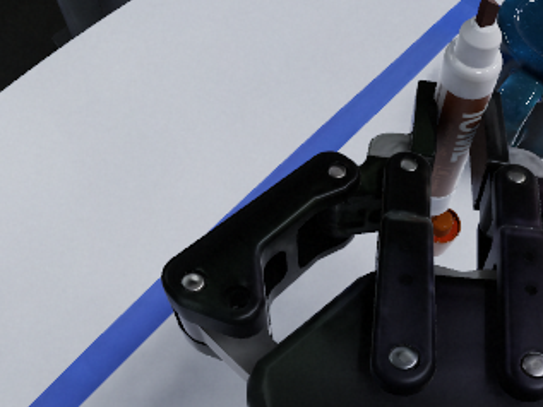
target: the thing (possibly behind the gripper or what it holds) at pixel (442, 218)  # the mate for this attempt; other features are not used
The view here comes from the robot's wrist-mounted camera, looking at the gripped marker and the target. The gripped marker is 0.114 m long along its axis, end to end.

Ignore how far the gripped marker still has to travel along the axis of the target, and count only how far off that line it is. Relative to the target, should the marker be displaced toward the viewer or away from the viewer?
Toward the viewer
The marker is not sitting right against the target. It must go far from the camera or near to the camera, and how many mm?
Near to the camera, by 5.7 mm.
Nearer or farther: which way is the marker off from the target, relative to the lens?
Farther
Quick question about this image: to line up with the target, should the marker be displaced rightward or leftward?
It should be displaced rightward.
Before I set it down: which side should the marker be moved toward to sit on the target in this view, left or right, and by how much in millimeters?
Right, 7.7 millimeters
